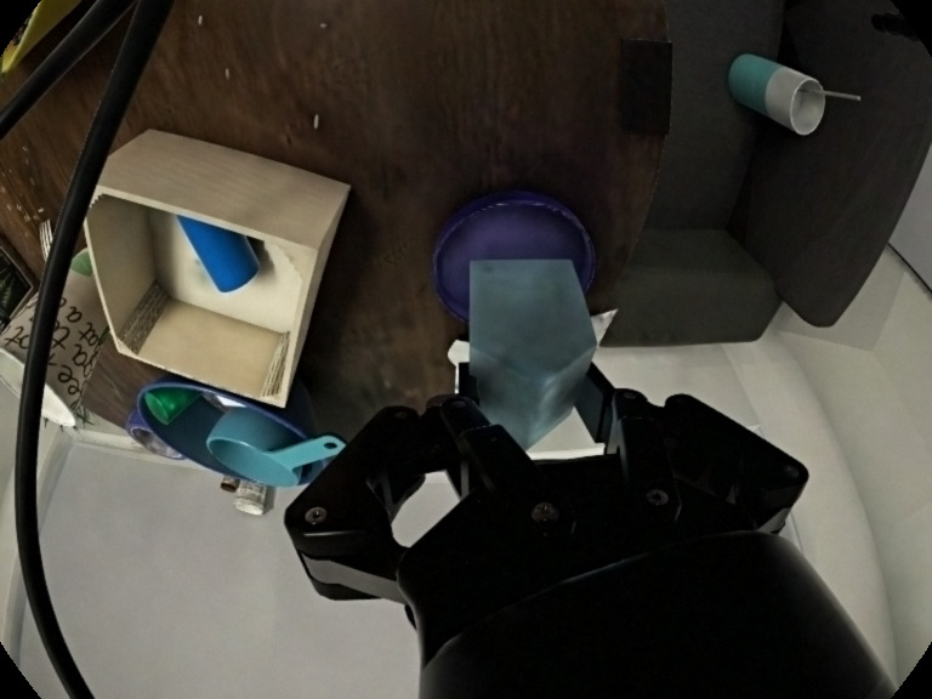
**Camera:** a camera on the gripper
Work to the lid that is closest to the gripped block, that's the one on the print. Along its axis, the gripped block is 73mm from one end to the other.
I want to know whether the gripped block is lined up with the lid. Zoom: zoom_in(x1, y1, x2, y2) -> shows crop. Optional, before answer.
zoom_in(310, 90, 750, 530)
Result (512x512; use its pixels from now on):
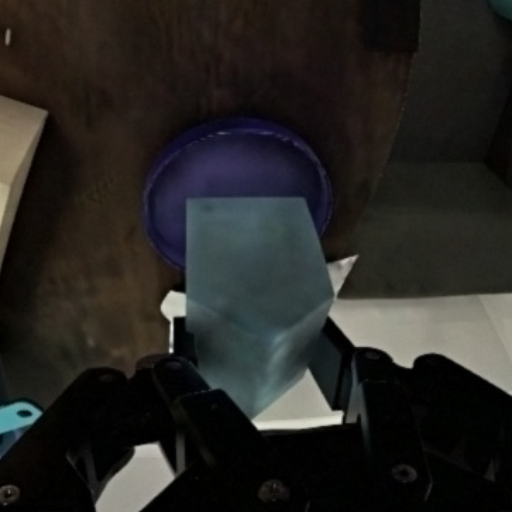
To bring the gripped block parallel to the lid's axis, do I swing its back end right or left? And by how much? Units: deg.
0°
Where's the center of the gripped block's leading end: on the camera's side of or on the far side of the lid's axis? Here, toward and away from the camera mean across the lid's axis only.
Camera's side
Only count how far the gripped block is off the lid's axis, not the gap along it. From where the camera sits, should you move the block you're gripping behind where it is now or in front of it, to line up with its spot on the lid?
Behind
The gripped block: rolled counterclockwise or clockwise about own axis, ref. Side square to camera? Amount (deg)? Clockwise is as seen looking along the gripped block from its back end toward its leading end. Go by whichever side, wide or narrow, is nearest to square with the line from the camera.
Clockwise, 13°
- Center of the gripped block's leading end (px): [241, 242]
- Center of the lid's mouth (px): [239, 215]
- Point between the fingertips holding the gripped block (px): [249, 335]
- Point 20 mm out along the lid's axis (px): [244, 243]
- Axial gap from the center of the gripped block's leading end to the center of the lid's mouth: 0.024 m
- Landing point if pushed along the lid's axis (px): [234, 208]
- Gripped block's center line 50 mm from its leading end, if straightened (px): [257, 334]
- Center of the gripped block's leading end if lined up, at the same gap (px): [245, 249]
